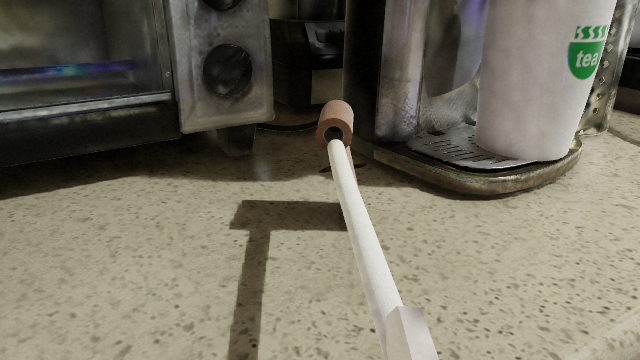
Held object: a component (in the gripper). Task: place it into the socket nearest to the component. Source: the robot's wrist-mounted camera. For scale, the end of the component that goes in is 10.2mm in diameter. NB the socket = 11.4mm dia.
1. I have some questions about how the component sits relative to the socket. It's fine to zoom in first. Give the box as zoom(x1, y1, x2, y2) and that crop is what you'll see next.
zoom(290, 90, 390, 190)
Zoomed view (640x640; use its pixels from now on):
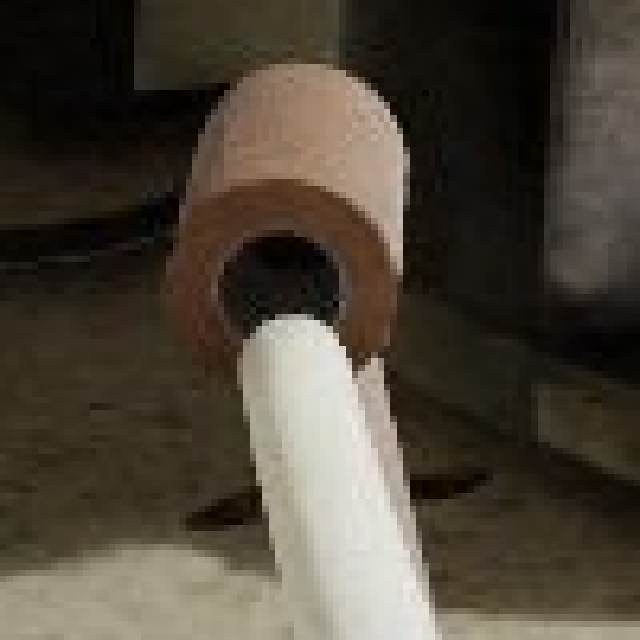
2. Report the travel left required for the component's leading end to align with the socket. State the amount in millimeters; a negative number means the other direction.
+2.1
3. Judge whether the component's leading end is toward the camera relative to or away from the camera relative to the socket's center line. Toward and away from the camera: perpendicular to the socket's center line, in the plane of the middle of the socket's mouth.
Away
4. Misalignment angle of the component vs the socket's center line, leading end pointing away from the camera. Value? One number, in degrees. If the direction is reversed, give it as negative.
+2
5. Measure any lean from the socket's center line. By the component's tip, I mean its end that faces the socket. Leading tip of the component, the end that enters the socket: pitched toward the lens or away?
Away
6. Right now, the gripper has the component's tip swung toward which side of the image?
Left
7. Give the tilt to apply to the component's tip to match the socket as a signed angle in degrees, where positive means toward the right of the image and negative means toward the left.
+6°
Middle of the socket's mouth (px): (280, 291)
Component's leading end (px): (292, 361)
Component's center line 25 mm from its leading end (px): (308, 454)
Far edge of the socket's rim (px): (271, 349)
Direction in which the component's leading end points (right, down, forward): [-0.03, -0.38, 0.92]
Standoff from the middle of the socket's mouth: 0.3 mm
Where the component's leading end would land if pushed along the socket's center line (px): (292, 360)
